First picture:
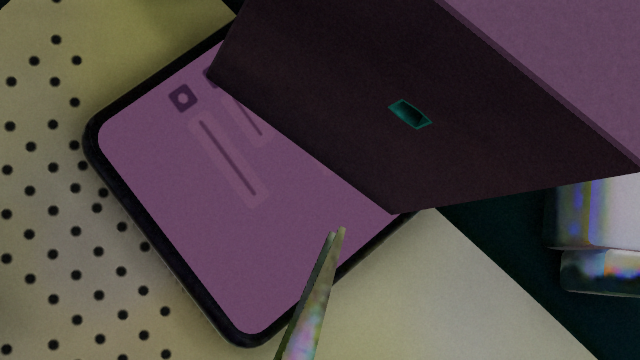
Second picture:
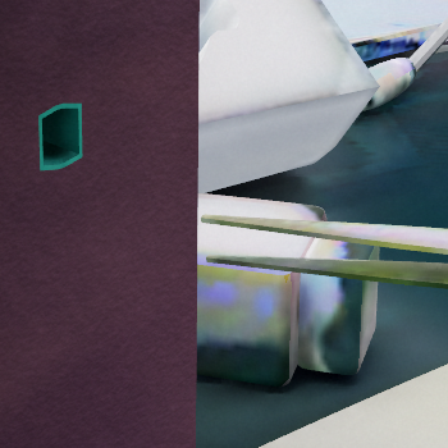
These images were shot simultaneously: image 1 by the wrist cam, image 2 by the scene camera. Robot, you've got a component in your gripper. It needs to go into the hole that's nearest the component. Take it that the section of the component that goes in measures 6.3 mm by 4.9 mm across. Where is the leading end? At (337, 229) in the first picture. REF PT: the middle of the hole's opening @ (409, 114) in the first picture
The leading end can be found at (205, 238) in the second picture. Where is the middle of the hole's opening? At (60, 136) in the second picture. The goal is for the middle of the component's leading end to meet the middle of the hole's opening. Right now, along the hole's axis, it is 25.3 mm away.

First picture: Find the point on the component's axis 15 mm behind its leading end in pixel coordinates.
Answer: (313, 300)

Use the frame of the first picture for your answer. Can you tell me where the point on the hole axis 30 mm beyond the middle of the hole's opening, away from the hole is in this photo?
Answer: (326, 240)

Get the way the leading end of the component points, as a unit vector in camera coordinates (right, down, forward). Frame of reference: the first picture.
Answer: [0.32, -0.88, 0.35]

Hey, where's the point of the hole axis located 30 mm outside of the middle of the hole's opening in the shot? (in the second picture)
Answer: (219, 194)

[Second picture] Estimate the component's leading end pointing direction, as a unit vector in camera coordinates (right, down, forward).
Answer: [-0.85, -0.04, 0.52]

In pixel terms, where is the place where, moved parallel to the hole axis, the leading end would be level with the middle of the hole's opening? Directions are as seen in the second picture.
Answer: (75, 186)

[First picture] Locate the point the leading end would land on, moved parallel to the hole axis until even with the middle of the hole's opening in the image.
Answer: (403, 128)

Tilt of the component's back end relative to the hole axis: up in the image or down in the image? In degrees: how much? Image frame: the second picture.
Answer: 14° up

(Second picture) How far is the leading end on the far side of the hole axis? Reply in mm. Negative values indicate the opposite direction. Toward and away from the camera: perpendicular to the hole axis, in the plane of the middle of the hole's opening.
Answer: 6

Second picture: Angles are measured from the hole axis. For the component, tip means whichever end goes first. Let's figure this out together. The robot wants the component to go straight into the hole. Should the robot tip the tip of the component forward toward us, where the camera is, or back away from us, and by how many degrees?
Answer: Back away from us, 6 degrees.

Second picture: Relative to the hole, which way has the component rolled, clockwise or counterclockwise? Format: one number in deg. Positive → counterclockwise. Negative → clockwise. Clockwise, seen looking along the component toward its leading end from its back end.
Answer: 0
